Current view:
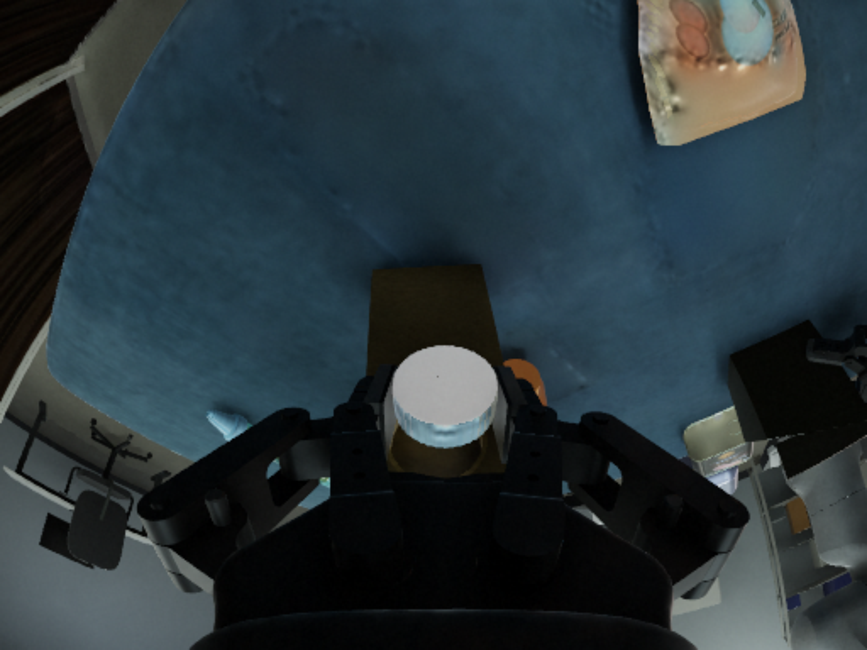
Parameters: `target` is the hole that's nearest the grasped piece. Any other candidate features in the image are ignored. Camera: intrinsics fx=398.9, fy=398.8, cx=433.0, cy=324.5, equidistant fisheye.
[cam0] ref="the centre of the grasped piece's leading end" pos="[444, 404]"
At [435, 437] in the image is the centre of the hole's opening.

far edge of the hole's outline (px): [436, 398]
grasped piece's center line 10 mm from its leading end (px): [445, 388]
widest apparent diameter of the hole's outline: 93 px
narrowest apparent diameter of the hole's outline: 83 px
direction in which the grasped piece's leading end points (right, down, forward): [0.01, 0.74, 0.67]
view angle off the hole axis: 25.2°
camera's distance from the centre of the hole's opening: 17.2 cm
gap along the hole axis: 21.2 mm
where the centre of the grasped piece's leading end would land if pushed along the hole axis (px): [444, 429]
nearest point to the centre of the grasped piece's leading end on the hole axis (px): [435, 414]
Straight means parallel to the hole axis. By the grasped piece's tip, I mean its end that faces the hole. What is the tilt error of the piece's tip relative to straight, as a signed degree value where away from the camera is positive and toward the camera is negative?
-6.8°
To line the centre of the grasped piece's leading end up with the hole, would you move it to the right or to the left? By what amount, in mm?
3.5 mm left
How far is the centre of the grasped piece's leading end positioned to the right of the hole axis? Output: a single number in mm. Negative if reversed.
3.5
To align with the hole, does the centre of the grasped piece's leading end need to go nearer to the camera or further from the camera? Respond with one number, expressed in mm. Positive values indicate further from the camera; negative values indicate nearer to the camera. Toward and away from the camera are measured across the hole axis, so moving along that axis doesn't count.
-4.2
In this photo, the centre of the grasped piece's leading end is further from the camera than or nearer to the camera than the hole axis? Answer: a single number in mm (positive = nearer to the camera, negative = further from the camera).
-4.2
